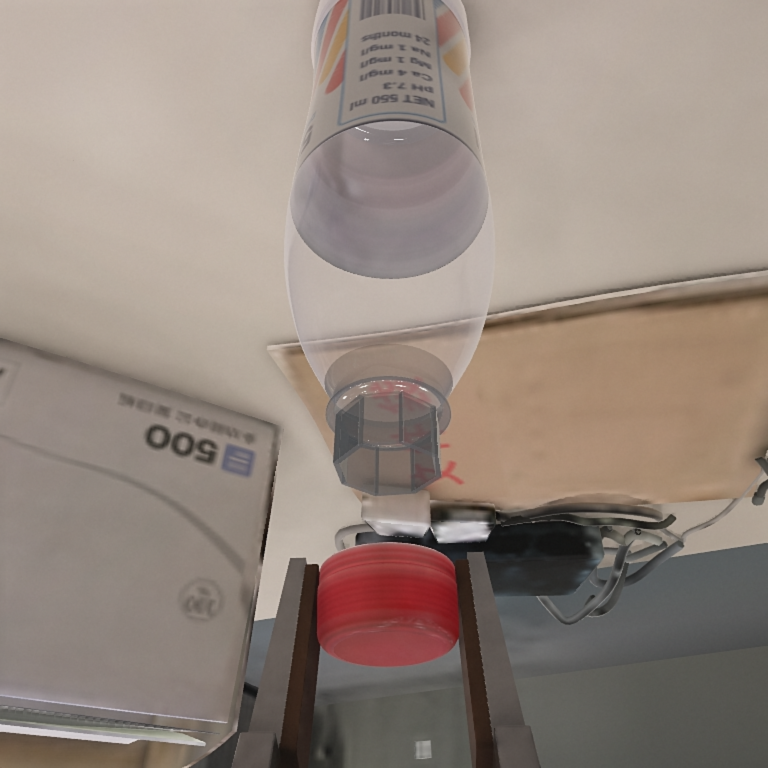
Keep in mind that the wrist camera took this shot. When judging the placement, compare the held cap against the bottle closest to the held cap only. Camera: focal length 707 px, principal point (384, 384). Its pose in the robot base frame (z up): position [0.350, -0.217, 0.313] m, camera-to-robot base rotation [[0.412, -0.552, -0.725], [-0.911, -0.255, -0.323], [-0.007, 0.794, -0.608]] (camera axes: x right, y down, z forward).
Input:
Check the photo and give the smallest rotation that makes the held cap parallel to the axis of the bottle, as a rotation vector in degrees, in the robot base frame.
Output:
[-1, -1, 0]
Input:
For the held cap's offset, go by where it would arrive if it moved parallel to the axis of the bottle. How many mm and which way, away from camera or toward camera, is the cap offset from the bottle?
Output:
10 mm away from the camera.
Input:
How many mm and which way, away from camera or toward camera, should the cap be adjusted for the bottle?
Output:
10 mm toward the camera.
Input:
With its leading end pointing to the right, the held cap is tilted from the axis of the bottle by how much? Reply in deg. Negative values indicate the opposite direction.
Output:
-1
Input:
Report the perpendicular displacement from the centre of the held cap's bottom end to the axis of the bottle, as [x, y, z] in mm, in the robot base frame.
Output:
[9.5, 4.3, 0.0]
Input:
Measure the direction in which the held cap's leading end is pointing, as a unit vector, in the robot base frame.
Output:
[-0.01, 0.01, -1.00]
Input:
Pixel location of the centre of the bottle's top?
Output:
(388, 469)
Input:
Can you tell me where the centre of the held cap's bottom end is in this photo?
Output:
(387, 570)
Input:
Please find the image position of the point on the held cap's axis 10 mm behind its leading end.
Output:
(388, 612)
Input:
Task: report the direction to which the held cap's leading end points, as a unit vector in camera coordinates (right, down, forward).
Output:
[-0.01, -0.79, 0.61]
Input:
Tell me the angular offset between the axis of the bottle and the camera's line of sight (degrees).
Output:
59
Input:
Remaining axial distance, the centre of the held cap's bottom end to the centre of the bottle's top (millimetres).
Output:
21 mm
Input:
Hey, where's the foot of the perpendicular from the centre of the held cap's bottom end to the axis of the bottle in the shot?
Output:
(387, 552)
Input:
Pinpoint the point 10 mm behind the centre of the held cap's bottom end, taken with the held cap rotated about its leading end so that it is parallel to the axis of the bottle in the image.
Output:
(387, 612)
